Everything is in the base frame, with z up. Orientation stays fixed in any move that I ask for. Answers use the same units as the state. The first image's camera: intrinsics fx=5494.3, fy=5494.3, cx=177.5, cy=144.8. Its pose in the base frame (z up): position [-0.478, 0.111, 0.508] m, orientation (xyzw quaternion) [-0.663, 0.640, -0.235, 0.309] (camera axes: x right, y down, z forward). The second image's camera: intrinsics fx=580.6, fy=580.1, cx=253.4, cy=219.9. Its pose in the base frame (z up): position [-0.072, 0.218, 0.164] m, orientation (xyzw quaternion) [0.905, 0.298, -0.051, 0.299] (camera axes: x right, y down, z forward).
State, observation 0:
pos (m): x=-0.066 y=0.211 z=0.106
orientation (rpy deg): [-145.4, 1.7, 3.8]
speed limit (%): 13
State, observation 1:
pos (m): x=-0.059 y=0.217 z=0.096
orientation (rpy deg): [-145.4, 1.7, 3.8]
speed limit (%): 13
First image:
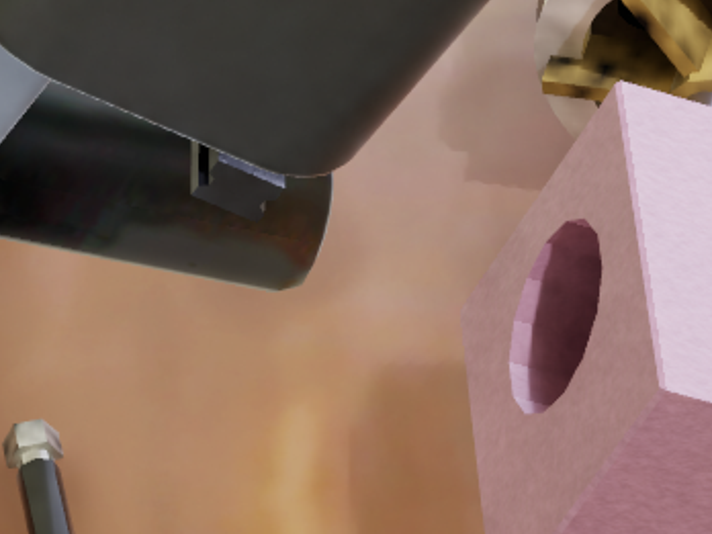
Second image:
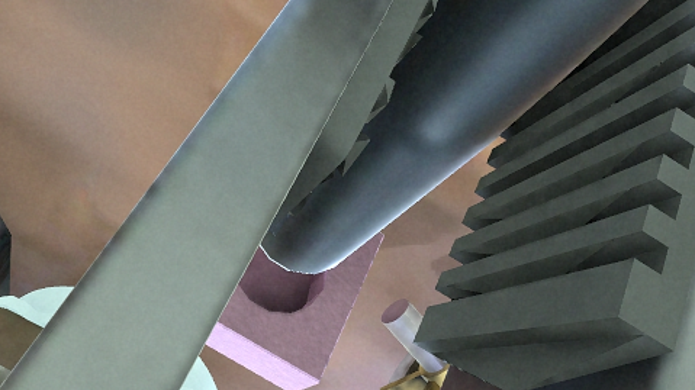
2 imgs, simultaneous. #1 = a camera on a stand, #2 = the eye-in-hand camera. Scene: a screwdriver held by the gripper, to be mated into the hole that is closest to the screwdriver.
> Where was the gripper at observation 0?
x=-0.066 y=0.211 z=0.106
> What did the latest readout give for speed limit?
13%
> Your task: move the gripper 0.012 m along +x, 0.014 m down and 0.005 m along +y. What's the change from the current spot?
x=0.012 y=0.005 z=-0.014
